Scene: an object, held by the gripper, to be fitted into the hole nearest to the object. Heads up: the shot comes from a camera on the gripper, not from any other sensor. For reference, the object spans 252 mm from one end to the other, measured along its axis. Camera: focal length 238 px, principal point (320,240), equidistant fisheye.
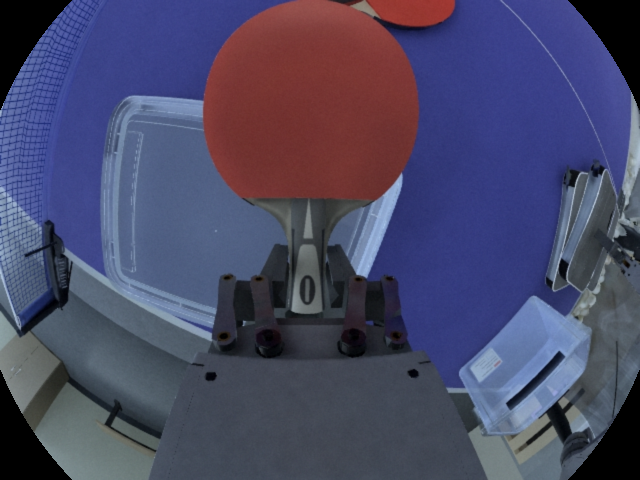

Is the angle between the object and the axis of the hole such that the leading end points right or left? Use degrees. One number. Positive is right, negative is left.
0
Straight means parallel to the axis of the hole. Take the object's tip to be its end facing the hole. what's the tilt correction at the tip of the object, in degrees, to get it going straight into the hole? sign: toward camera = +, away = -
+4°
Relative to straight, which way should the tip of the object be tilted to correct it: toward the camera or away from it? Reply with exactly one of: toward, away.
toward
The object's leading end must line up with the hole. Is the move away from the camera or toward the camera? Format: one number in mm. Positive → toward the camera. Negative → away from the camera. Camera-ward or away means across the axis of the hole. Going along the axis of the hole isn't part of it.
2
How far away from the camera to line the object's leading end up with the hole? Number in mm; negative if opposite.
-2
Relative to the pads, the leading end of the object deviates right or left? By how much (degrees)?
0 degrees
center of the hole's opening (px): (304,314)
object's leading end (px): (307,305)
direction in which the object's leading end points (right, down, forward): [-0.04, 0.92, 0.40]
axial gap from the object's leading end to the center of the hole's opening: 10 mm
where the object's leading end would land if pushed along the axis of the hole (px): (307,313)
